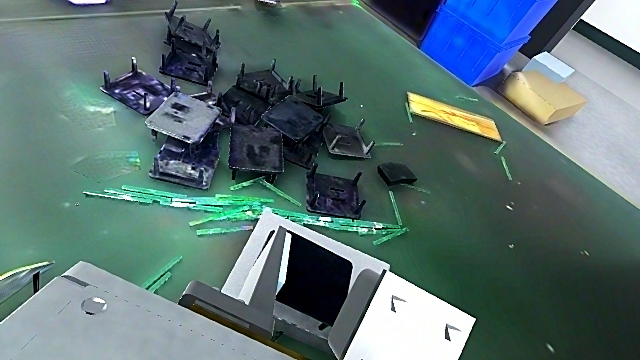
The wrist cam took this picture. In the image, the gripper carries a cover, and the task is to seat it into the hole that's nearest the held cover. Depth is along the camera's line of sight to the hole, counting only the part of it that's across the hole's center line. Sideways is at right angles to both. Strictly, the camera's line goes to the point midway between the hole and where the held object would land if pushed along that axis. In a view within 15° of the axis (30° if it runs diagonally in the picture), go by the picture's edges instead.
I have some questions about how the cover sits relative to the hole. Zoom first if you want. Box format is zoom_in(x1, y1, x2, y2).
zoom_in(150, 150, 360, 360)
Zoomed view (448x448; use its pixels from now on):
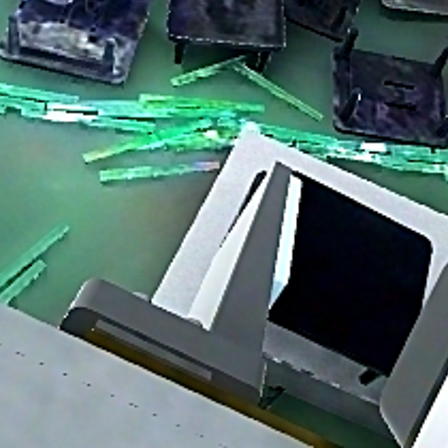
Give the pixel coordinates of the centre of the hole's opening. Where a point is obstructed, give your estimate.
(310, 252)
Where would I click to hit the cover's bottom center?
(315, 297)
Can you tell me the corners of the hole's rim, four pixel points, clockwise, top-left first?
(259, 167), (402, 230), (367, 349), (204, 278)
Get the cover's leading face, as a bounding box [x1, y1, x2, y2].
[223, 214, 394, 387]
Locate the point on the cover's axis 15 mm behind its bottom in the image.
(340, 271)
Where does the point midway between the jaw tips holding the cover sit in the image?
(349, 268)
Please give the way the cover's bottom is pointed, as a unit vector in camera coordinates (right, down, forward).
[-0.44, 0.62, 0.65]
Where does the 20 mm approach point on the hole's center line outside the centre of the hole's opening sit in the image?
(329, 217)
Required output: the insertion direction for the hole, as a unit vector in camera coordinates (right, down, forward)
[-0.31, 0.64, 0.71]
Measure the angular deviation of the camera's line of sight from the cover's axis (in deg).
34°
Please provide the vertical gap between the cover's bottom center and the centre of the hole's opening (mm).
8.3 mm
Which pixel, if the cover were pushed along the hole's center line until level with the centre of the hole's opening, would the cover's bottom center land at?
(307, 309)
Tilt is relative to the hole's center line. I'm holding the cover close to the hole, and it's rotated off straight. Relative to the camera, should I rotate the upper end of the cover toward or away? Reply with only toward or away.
toward
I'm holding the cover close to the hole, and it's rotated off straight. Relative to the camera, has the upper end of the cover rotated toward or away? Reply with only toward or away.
away
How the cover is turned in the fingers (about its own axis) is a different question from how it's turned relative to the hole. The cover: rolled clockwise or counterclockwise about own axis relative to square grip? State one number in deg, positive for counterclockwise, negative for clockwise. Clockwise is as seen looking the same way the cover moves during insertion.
-1
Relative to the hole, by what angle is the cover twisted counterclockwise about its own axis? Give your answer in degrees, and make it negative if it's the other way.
1
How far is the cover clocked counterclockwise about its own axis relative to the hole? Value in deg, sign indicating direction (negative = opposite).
1
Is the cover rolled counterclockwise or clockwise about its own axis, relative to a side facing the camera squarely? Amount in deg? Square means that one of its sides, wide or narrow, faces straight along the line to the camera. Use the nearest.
counterclockwise, 23°
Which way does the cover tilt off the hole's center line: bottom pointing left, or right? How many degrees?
left, 7°
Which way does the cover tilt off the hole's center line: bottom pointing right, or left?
left
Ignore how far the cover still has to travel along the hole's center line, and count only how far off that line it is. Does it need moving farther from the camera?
Yes.
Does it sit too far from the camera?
No.
